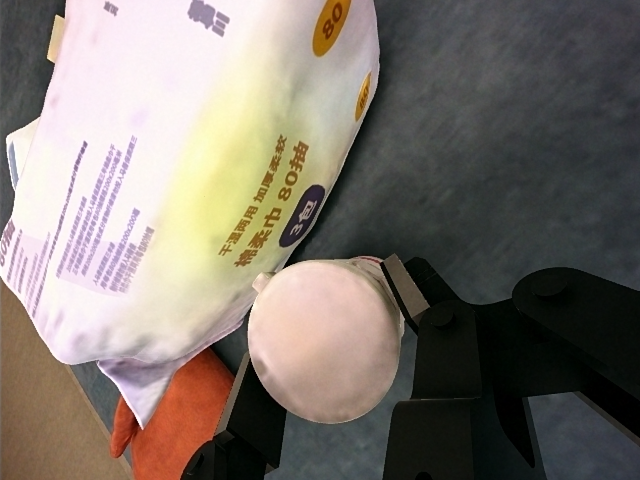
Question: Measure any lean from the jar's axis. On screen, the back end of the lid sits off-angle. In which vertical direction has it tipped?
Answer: Up
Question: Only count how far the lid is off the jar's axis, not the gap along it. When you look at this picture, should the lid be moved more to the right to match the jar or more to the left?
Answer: left
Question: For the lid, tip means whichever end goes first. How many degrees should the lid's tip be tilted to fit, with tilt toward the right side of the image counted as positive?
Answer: 6°
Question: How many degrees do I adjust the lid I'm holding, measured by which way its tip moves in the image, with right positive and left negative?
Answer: 6°
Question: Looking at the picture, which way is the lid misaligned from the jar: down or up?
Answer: Up
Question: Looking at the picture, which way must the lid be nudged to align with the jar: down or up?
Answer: Down
